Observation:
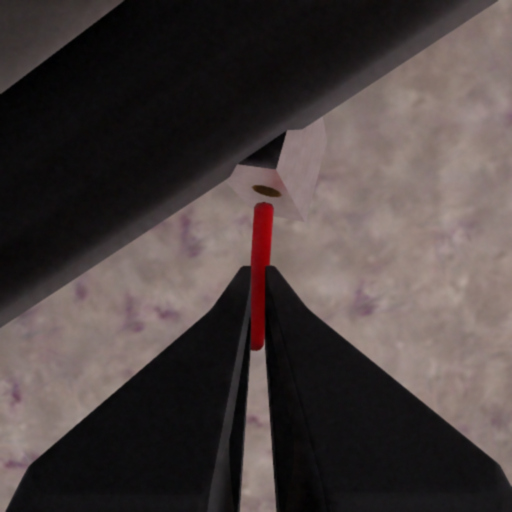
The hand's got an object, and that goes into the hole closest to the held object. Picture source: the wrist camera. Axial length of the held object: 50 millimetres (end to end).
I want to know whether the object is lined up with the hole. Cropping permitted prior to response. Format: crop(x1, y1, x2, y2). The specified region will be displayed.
crop(180, 130, 330, 280)
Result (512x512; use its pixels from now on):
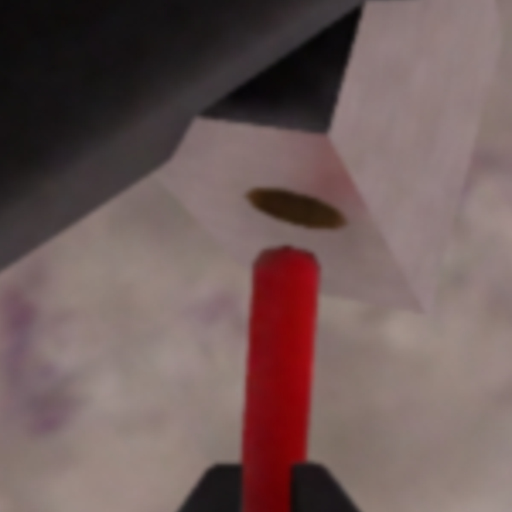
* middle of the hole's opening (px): (296,209)
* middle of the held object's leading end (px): (288,245)
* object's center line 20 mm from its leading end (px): (273,457)
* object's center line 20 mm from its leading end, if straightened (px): (229,452)
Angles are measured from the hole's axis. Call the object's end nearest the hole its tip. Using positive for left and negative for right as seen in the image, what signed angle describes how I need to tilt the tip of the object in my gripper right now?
-12.1°
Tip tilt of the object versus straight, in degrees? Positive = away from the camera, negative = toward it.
-14.8°
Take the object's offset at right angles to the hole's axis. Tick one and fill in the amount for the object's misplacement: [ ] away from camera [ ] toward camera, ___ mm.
Away from camera, 2.9 mm
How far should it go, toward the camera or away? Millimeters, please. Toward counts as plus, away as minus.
+2.9 mm
